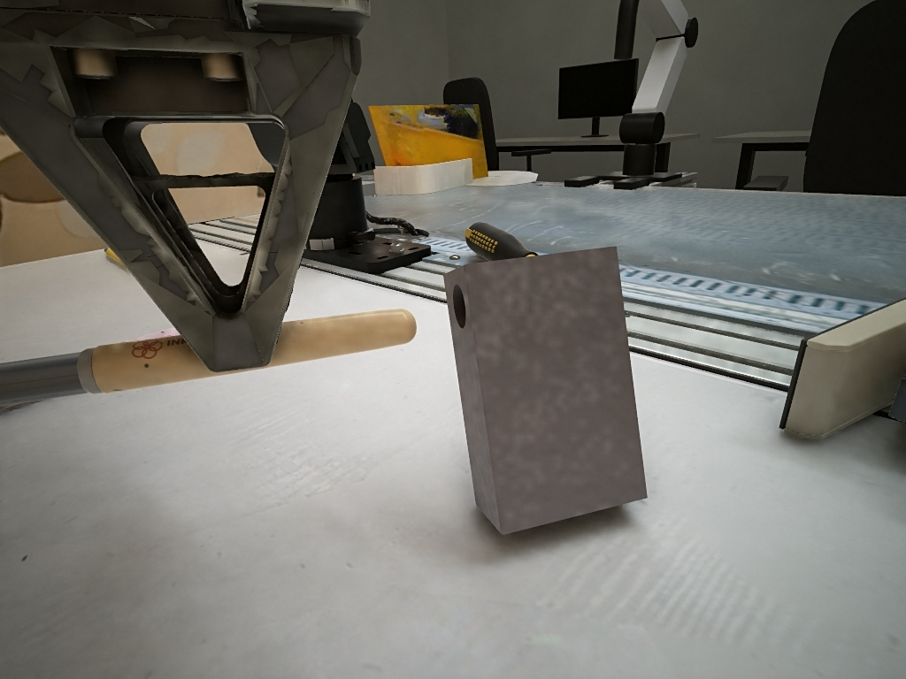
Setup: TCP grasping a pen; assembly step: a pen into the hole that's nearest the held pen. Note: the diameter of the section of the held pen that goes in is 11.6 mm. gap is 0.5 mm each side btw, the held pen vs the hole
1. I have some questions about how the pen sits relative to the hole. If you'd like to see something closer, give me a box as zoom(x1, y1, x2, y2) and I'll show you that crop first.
zoom(280, 210, 500, 430)
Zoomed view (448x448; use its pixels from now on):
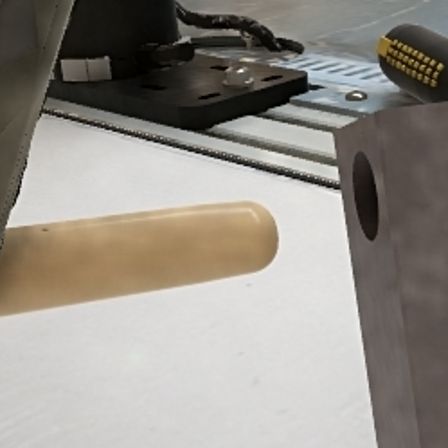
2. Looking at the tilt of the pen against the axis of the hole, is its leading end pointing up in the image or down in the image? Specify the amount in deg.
0 deg
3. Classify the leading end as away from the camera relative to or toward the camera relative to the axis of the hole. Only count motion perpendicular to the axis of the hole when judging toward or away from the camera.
away
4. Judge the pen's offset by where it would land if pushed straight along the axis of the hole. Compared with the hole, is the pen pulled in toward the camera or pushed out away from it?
Pushed out
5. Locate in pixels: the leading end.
[276, 232]
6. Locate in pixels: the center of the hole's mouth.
[365, 196]
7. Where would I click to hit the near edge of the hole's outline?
[377, 193]
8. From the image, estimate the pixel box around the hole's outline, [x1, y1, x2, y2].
[352, 150, 378, 241]
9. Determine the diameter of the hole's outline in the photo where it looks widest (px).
91 px
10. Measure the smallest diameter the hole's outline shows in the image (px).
23 px
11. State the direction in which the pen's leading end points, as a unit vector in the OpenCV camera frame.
[0.96, -0.15, 0.24]
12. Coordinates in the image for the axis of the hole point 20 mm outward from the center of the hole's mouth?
[221, 216]
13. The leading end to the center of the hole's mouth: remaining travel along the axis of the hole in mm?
11.6 mm
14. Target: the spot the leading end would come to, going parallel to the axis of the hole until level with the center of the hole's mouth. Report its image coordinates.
[354, 221]
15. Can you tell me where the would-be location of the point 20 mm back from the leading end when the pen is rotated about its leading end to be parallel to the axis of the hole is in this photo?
[134, 253]
